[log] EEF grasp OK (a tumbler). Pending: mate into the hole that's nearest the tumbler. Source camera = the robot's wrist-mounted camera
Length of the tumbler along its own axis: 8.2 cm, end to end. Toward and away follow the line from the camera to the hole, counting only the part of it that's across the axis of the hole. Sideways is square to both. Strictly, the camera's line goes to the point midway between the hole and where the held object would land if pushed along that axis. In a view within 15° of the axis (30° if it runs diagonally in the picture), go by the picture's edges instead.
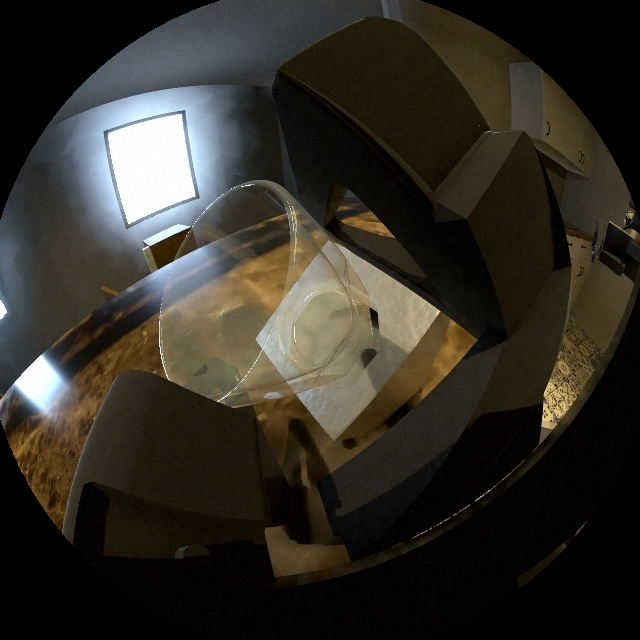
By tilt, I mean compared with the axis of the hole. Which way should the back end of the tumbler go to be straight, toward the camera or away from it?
Away from the camera, by 7°.
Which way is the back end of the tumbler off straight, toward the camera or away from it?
Toward the camera, by 7°.
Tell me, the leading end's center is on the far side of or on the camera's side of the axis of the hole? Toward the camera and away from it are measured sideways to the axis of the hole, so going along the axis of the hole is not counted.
Camera's side
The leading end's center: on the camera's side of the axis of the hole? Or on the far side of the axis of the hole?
Camera's side
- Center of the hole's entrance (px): (330, 336)
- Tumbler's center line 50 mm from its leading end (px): (266, 305)
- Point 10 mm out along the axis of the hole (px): (322, 331)
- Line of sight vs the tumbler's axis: 31°
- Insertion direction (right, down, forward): [0.54, 0.34, 0.77]
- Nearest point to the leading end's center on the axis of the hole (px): (316, 328)
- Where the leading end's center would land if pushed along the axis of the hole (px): (338, 334)
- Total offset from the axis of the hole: 6.3 mm
